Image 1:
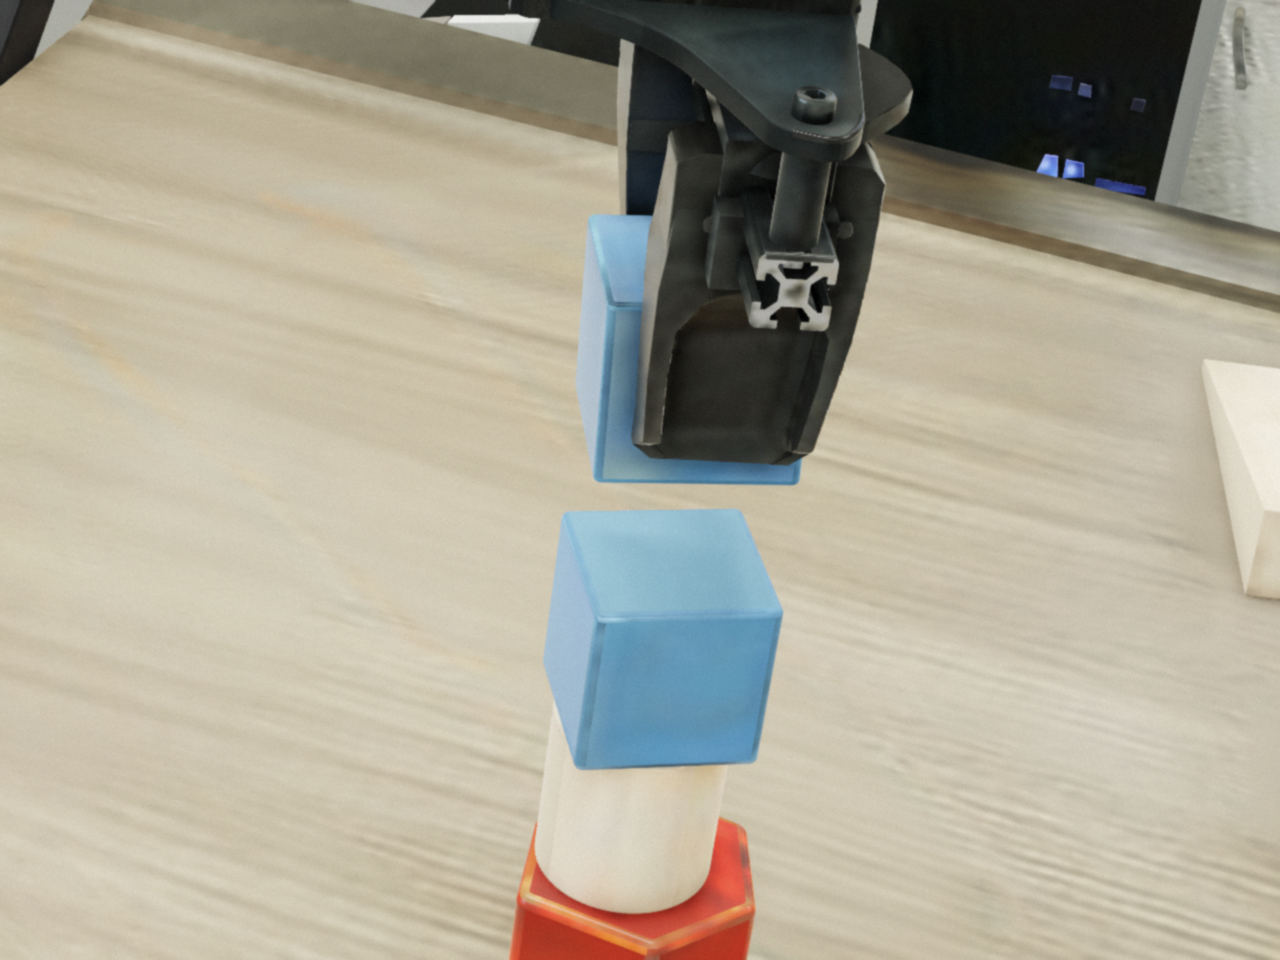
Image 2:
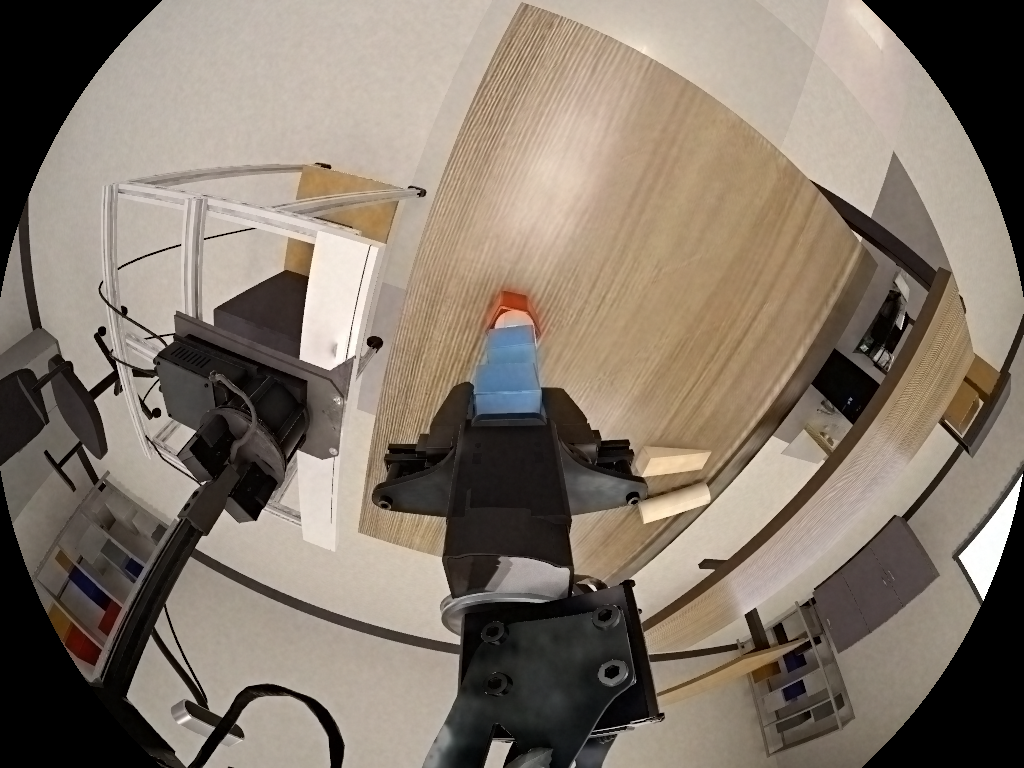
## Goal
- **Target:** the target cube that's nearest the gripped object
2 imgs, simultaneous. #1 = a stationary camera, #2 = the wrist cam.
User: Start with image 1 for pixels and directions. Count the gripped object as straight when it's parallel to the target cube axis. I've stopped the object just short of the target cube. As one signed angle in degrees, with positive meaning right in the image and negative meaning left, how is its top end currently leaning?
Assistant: -3°
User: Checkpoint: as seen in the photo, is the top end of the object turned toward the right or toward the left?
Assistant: left
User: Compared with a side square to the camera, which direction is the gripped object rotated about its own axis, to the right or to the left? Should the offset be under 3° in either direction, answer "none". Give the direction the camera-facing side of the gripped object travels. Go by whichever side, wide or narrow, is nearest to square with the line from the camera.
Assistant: Right
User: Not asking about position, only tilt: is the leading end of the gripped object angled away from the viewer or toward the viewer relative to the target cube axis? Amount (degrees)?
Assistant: Toward, 3°
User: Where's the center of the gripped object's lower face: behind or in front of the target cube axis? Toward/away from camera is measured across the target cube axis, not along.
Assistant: In front
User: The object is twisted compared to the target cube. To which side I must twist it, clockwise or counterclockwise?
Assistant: Counterclockwise
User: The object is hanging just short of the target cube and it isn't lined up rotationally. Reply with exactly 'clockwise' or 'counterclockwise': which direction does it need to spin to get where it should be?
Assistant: counterclockwise
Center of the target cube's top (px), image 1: (671, 559)
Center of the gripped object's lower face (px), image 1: (684, 435)
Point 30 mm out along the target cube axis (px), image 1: (697, 393)
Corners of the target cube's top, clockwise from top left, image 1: (559, 508), (742, 504), (787, 612), (596, 617)
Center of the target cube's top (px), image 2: (513, 368)
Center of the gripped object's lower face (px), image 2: (506, 388)
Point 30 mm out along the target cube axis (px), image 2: (513, 396)
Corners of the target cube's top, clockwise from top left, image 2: (485, 348), (535, 342), (540, 387), (492, 392)
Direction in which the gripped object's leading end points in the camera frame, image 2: [-0.05, -0.48, 0.87]
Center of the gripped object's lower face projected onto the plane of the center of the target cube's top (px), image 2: (507, 366)
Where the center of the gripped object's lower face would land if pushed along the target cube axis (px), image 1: (663, 572)
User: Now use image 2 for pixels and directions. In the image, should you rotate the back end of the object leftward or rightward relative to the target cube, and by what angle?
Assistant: Leftward, 3°
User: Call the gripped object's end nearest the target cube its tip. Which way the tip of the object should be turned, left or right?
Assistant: It should be turned to the right.
